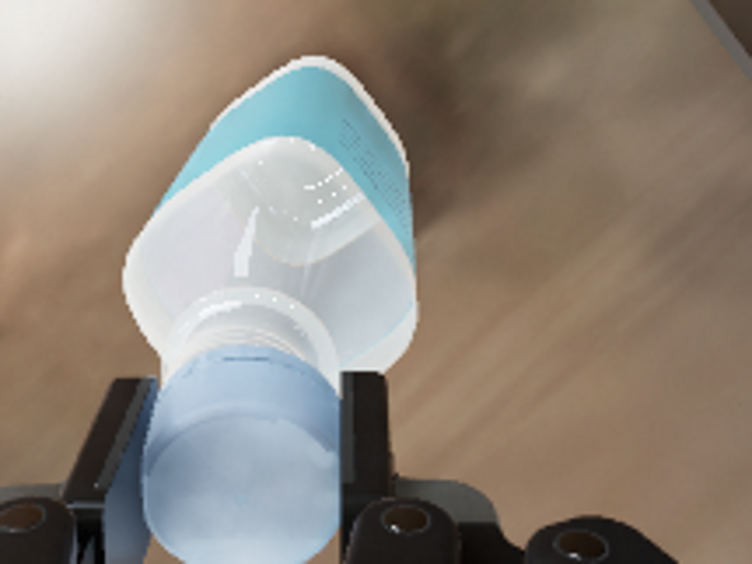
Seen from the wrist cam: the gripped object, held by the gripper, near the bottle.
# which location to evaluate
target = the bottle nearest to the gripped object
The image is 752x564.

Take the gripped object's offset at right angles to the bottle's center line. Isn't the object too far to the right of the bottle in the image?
Yes
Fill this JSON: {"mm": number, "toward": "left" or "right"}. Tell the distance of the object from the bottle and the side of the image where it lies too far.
{"mm": 2.4, "toward": "right"}
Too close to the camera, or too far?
Too close.
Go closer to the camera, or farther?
Farther.
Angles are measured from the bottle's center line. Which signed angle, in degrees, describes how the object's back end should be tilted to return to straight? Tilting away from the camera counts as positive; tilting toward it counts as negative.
-4°
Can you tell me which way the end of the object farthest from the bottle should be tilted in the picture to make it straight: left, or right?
Left
